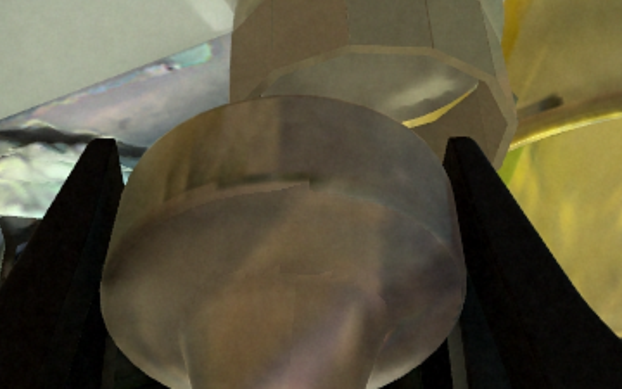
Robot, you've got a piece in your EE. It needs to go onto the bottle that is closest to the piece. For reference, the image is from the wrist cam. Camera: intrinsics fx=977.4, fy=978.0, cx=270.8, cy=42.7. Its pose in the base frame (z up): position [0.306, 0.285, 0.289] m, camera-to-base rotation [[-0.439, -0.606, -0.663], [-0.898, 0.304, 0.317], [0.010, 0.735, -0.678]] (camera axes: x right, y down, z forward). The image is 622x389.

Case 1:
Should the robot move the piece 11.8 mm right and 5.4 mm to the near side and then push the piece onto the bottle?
Not yet. Tilt the piece's tail end 13 degrees to the far side, pivoting on its leading end. Then make that move, and push it straight on.
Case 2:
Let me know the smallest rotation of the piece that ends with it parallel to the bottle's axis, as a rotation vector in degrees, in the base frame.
[-6, -11, 0]
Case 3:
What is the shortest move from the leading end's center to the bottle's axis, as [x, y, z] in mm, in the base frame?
[0.7, -13.0, 0.0]
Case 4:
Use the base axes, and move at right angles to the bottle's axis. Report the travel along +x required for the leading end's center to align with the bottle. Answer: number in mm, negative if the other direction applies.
0.7
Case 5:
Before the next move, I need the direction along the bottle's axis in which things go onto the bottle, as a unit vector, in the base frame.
[0.00, 0.00, -1.00]
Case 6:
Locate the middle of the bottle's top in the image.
[370, 141]
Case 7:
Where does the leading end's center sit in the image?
[285, 212]
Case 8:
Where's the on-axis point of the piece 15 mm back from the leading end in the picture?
[289, 300]
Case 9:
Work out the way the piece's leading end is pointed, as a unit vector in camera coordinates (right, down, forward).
[-0.02, -0.57, 0.82]
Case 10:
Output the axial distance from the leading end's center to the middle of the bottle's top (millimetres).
7.0 mm
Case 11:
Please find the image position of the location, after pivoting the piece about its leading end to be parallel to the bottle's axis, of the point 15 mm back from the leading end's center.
[288, 316]
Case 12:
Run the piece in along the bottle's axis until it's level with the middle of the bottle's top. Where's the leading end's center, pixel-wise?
[284, 169]
